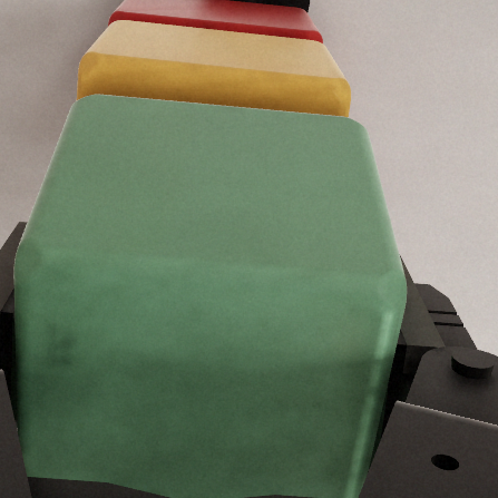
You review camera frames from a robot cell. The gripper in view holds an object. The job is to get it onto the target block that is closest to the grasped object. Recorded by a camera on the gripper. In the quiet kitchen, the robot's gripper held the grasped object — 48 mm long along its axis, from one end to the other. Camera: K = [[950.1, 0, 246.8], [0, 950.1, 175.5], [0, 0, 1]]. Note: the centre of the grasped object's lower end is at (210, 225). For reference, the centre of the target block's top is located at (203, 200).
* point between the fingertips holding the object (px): (205, 302)
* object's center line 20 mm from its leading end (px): (206, 294)
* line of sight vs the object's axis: 32 deg
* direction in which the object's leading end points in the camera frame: [0.00, -0.49, 0.87]
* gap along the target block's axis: 5.1 mm
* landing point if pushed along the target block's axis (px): (210, 216)
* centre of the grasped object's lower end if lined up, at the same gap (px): (203, 209)

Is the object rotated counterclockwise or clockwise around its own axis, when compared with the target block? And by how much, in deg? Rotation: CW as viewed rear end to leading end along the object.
1 deg counterclockwise

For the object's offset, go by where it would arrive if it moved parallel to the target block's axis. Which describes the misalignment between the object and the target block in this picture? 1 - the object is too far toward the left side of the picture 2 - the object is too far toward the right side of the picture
2

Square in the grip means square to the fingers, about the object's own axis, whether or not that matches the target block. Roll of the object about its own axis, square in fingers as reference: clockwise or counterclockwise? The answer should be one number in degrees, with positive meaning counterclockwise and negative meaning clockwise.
-1

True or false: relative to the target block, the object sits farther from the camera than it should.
True

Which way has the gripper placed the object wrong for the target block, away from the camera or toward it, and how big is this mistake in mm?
Away from the camera, 2.9 mm.

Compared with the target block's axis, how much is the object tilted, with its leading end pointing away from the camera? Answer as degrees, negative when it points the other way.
-12

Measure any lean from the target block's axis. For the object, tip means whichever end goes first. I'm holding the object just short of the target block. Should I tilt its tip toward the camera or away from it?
Away from the camera.

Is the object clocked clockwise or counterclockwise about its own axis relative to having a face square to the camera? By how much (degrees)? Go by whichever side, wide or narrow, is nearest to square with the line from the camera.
2 deg clockwise
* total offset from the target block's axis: 3.2 mm
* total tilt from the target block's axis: 12 deg
